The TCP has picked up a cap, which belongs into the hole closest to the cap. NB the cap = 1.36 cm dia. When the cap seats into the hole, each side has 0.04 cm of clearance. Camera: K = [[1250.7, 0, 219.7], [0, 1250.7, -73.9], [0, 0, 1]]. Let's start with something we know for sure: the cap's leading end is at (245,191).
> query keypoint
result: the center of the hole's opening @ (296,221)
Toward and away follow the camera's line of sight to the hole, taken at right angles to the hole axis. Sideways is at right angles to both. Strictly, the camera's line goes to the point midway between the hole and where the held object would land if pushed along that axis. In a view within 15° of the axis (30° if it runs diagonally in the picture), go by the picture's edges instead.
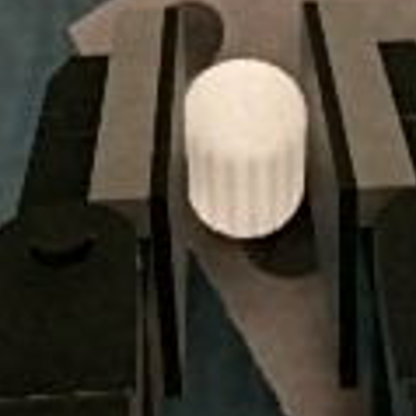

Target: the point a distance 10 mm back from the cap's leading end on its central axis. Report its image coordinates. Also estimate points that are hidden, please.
(244,145)

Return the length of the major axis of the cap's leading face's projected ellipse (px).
114

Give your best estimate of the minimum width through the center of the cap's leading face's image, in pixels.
99

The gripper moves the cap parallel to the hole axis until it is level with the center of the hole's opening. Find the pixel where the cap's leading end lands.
(257,208)

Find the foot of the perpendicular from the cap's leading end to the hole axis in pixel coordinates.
(284,203)

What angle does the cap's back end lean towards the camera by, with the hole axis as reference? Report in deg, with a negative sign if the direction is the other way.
10.0

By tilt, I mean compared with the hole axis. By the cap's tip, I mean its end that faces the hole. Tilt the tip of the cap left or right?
Right

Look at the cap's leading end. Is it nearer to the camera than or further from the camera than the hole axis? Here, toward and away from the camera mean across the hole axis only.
Further

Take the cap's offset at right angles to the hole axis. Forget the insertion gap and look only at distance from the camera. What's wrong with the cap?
Too far from the camera.
